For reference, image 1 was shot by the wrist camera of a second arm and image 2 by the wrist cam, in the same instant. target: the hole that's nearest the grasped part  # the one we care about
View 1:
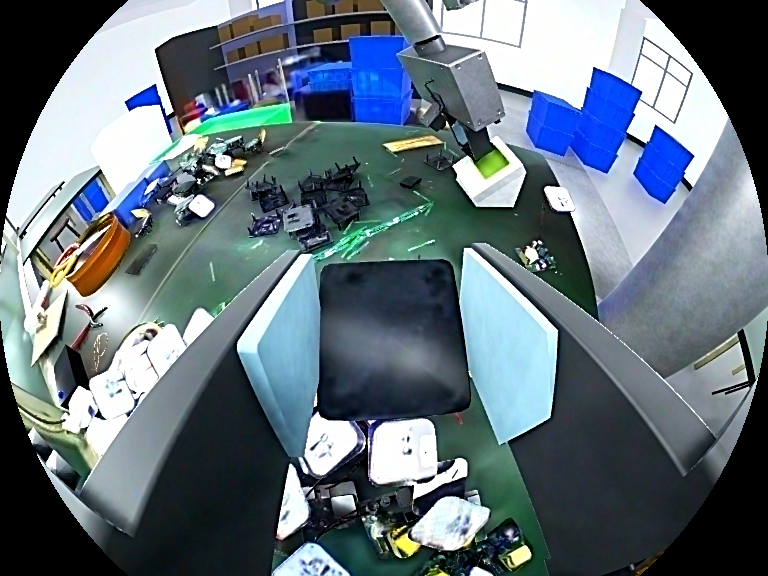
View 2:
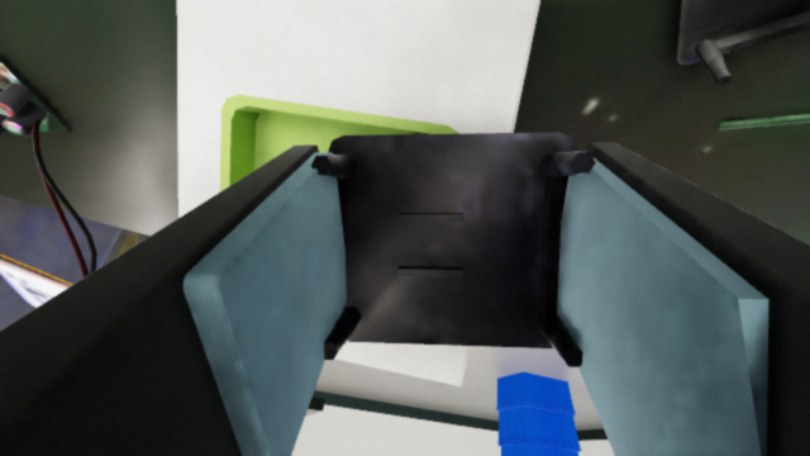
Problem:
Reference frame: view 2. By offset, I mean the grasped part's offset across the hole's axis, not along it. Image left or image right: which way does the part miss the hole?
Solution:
Image right
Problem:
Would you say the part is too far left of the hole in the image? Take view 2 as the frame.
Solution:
No
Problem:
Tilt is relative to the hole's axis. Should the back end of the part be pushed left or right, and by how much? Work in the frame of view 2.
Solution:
Left, 3°
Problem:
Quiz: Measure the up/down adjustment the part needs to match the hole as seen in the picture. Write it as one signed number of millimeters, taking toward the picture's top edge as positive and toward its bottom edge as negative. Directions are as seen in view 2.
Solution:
+1.2 mm
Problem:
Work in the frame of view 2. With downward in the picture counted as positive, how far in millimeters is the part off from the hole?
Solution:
+1.2 mm
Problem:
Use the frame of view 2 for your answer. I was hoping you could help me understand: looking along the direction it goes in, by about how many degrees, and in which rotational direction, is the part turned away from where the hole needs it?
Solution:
9° counterclockwise
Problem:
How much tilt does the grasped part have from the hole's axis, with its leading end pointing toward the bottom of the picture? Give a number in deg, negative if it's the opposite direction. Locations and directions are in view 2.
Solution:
+5
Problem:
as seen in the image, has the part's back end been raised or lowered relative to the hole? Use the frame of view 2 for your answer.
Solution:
it's been raised.
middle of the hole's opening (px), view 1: (489, 161)
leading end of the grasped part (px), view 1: (477, 147)
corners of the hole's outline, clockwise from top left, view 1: (470, 159), (493, 144), (510, 163), (485, 179)
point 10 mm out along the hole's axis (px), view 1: (487, 157)
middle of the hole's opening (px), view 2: (328, 219)
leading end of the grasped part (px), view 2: (446, 240)
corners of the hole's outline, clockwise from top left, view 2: (231, 104), (452, 135), (420, 327), (226, 288)
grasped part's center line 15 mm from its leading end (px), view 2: (447, 257)
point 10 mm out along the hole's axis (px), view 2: (311, 229)
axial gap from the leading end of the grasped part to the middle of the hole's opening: 10.7 mm
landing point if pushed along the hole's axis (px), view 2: (449, 228)
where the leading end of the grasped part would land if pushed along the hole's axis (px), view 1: (480, 151)
